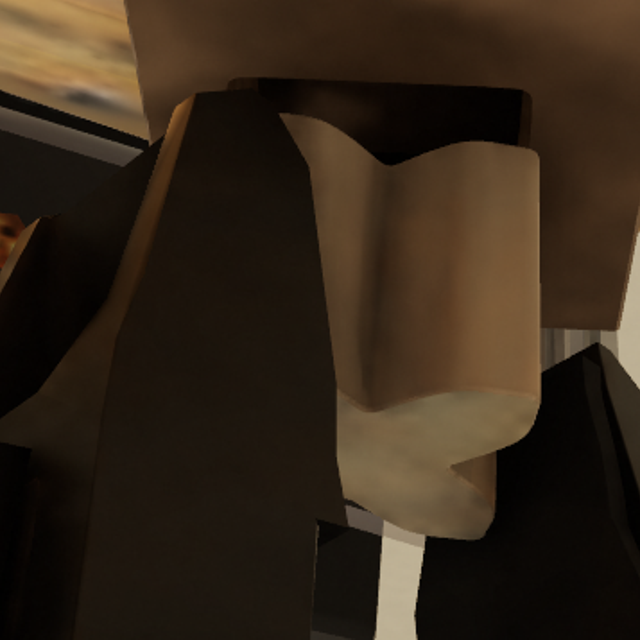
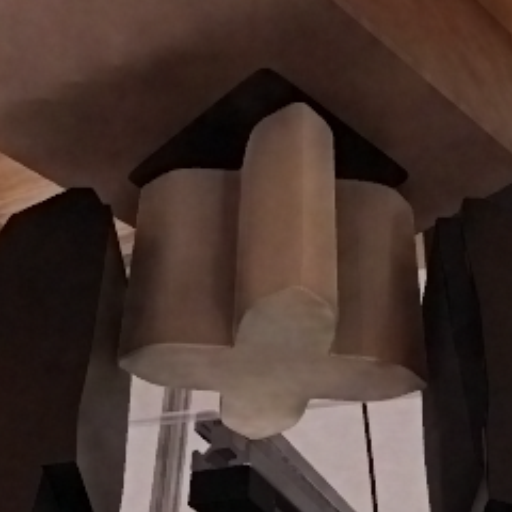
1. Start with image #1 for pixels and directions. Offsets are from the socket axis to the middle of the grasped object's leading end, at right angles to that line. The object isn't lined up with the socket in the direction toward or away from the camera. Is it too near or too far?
Too far

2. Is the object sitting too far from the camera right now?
Yes

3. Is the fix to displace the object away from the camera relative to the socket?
No

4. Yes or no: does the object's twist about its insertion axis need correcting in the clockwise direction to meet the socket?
No

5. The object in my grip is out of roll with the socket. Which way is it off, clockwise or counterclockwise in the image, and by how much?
Clockwise, by 8°.
